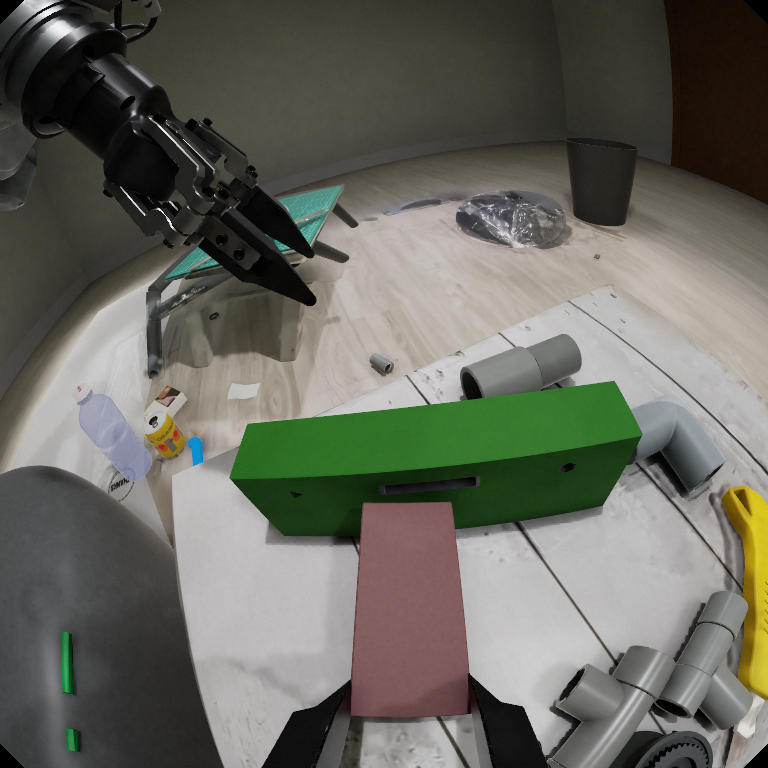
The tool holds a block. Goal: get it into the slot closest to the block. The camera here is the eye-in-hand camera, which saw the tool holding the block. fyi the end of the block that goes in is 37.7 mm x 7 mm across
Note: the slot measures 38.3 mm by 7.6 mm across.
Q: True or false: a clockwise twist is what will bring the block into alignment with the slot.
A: False
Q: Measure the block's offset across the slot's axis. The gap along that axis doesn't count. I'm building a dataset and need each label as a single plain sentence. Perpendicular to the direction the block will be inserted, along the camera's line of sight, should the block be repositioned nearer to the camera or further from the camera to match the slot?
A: It should be repositioned nearer to the camera.
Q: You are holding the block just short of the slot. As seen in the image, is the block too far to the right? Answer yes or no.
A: No
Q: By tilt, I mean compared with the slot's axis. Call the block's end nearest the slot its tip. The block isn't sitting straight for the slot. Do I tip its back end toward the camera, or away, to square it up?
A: Toward
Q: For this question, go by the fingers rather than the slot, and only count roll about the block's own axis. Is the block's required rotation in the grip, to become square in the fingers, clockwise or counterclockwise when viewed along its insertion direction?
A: Counterclockwise
